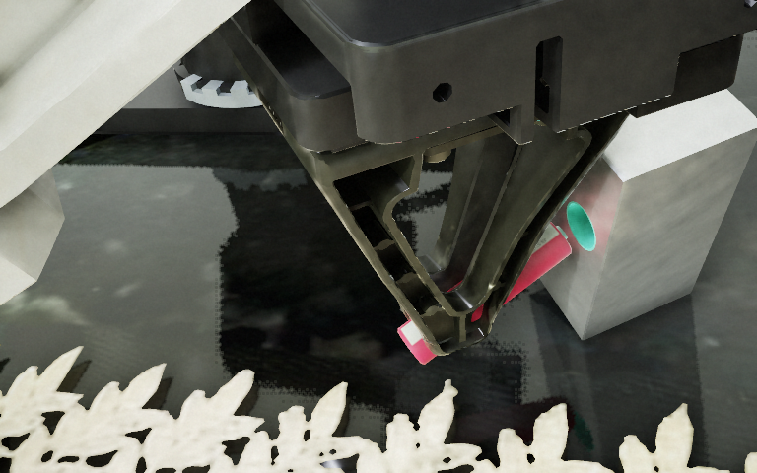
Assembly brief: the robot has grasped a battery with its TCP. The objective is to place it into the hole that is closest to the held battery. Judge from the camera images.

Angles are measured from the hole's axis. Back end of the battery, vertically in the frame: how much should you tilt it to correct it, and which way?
14.7°, up

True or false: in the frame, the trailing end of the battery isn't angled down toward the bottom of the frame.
False

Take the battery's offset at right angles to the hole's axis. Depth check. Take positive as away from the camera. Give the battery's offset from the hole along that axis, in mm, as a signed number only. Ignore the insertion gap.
+6

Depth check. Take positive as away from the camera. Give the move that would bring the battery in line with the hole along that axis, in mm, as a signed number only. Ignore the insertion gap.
-6

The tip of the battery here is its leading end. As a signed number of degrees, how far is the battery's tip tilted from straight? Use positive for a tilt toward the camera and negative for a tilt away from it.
+13.2°

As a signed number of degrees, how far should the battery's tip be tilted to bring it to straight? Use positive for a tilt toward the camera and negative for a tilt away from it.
-13.2°

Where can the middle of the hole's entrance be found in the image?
[580, 226]

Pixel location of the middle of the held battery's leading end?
[562, 231]

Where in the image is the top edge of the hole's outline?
[571, 203]

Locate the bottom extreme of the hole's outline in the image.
[590, 249]

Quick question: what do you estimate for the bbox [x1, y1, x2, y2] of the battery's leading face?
[548, 214, 576, 249]

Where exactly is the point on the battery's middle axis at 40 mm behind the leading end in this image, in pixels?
[424, 336]

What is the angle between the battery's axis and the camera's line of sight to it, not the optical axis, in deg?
80.8°

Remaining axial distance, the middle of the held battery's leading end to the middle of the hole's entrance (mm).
2 mm

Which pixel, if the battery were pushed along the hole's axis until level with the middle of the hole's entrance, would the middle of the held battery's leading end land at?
[569, 228]

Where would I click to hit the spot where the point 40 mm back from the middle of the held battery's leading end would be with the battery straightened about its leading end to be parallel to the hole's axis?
[405, 296]

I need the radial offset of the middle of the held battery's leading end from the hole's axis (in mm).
6 mm
